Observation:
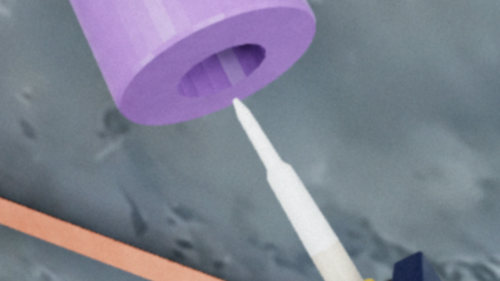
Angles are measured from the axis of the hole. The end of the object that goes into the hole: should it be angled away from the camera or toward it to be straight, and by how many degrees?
Away from the camera, 10.5°
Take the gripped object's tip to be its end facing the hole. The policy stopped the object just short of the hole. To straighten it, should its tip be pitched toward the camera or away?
Its tip should be pitched away from the camera.
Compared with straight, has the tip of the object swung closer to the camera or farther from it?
closer
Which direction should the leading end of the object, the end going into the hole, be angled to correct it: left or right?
right
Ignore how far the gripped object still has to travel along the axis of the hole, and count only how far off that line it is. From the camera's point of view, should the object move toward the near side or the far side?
Toward the far side.
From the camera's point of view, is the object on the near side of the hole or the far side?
The near side.
